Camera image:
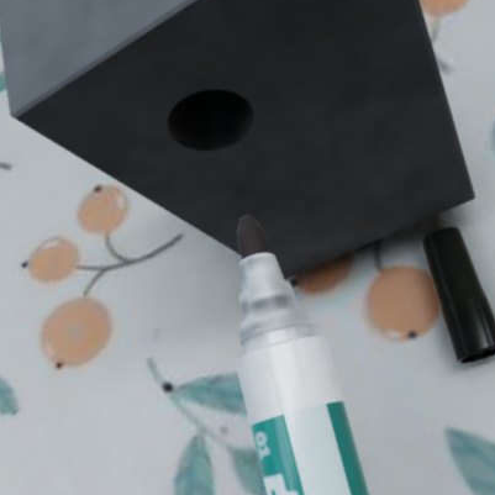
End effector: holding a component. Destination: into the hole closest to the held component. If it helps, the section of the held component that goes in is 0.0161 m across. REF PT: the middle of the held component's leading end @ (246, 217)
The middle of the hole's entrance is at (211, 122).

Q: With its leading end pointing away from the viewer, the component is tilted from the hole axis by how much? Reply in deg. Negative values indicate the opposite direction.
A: -4.8
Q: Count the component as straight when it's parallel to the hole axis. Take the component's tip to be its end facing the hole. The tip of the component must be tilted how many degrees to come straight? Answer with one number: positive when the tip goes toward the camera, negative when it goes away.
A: -4.8°
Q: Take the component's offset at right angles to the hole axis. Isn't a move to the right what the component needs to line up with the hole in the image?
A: No
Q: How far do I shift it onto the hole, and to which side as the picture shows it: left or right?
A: 2.1 mm to the left
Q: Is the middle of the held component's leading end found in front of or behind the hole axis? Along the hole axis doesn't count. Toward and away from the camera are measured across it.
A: in front
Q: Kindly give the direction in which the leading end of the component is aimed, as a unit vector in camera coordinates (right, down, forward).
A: [-0.26, -0.95, 0.18]
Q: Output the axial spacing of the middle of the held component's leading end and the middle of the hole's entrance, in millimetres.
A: 27.1
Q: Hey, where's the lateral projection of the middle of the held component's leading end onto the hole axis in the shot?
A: (239, 237)
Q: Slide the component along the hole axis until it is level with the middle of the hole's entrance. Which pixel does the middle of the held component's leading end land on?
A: (215, 96)
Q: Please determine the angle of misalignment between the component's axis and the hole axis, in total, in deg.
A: 4.9
